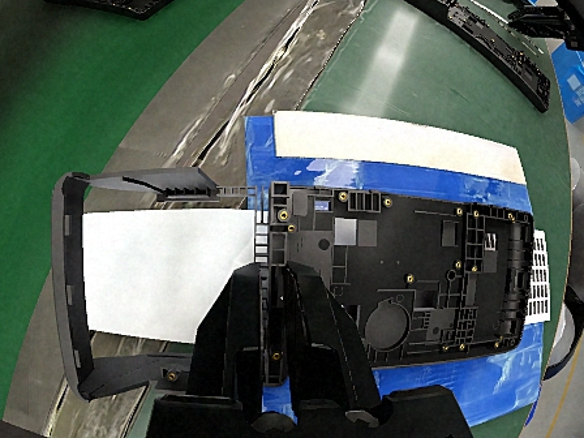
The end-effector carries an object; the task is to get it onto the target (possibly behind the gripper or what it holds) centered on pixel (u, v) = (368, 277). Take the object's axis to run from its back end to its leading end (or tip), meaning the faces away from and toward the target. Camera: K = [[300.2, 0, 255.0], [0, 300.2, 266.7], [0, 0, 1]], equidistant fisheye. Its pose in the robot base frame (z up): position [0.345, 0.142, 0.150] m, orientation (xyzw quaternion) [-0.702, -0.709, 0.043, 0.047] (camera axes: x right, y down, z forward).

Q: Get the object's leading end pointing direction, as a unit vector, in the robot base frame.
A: [-0.24, 0.01, -0.97]

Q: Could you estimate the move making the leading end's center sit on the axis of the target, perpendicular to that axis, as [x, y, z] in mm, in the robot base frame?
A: [-2.8, 6.2, 0.0]

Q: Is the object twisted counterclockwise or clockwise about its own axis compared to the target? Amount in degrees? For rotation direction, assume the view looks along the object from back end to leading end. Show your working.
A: Across its leading end, its midline runs from (364, 359) to (375, 193)
Matched to the target, that would run from (364, 359) to (374, 193)
So it's rolled about 0°
Answer: 0 degrees

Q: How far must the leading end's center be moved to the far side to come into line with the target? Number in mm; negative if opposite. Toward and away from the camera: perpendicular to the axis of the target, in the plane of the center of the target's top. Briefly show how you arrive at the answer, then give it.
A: Leading end at (372, 279), target at (368, 277)
Gap along the axis ≈ 19.3 mm
Pushed straight on, it lands at (357, 282)
Its miss has a component of 12.1 px to the near side
Scale that way ≈ 1.82 px/mm
Offset = 12.1 / 1.82 = 6.6 mm
Answer: 6.6

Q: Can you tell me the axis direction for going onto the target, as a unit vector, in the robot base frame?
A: [0.00, 0.00, -1.00]

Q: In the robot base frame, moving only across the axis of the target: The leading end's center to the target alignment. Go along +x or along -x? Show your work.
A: Move toward the bottom of the picture ≈ -1.3 mm, along [0.97, 0.22, 0.00]
Move to the far side ≈ 6.6 mm, along [-0.22, 0.97, 0.00]
x: -1.3 × 0.97 + 6.6 × -0.22 = -2.7 mm
Answer: -x

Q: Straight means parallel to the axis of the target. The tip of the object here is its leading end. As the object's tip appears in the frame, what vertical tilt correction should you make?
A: Tip tilted down

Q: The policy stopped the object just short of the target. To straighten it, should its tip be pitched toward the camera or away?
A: Its tip should be pitched toward the camera.

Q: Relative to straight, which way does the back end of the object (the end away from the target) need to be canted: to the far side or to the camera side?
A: Far side
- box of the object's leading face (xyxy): [148, 188, 521, 356]
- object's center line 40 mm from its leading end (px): (417, 298)
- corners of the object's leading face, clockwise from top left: (148, 188), (521, 213), (507, 343), (153, 356)
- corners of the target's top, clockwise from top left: (78, 213), (543, 231), (550, 323), (70, 335)
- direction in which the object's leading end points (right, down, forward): [0.00, -0.11, 0.99]
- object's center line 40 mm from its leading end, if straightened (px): (419, 268)
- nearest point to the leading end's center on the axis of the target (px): (384, 273)
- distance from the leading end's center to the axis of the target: 6.8 mm
